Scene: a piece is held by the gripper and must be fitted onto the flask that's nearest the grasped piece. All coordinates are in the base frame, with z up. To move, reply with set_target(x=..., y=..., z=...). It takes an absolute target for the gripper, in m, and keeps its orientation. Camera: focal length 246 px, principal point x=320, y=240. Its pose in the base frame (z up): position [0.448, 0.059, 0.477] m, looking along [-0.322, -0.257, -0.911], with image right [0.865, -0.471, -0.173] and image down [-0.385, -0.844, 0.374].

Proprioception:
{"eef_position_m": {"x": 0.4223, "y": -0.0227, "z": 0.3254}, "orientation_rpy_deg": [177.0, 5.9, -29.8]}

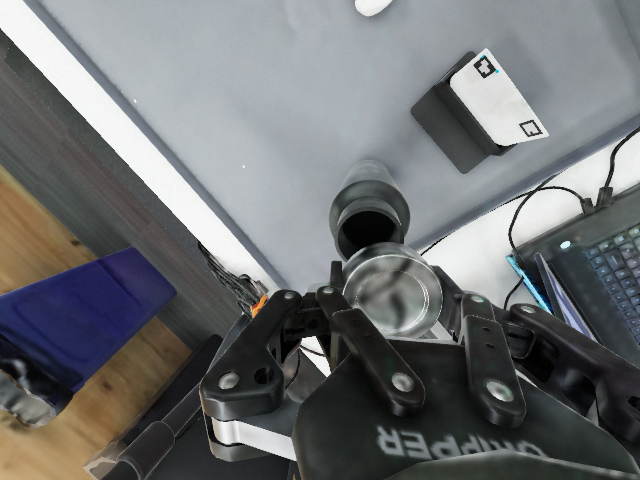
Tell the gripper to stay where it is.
set_target(x=0.4223, y=-0.0227, z=0.3254)
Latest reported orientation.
[177.0, 5.9, -29.8]
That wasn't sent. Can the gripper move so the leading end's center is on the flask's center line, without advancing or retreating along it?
set_target(x=0.4212, y=-0.0004, z=0.3254)
